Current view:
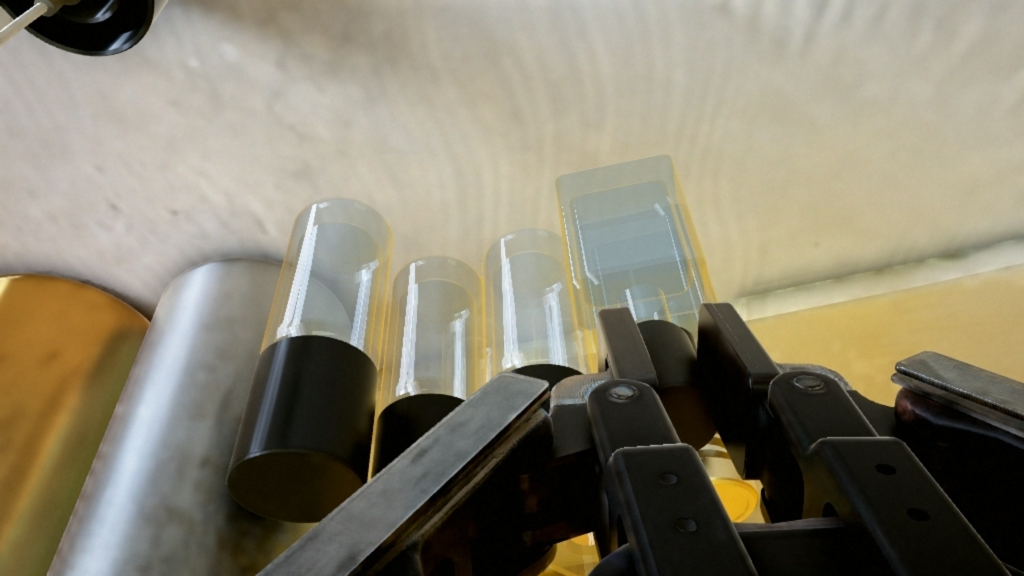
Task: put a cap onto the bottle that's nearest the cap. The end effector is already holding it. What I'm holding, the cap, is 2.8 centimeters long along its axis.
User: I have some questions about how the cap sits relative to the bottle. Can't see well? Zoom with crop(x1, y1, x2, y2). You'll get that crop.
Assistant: crop(510, 230, 750, 470)
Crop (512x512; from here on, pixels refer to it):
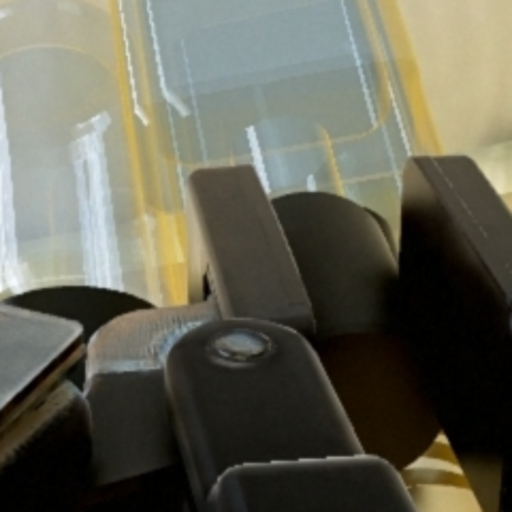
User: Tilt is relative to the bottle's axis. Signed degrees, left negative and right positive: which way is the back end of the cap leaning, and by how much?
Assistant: +4°
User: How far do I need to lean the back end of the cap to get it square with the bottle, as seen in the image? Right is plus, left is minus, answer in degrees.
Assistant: -4°
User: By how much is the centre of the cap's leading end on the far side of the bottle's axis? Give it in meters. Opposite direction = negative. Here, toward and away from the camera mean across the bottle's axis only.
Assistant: -0.0024
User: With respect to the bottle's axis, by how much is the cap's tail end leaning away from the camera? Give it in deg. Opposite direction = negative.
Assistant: -17
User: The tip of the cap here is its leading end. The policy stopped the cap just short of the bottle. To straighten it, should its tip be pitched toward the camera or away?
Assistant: Its tip should be pitched toward the camera.
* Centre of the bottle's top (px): (295, 220)
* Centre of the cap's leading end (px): (303, 265)
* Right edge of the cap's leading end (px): (386, 245)
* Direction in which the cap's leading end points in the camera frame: [-0.02, -0.45, 0.89]
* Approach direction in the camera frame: [-0.04, -0.70, 0.72]
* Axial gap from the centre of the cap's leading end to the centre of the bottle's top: 0.0088 m
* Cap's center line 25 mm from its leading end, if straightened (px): (344, 450)
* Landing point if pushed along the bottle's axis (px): (290, 208)
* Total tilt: 18°
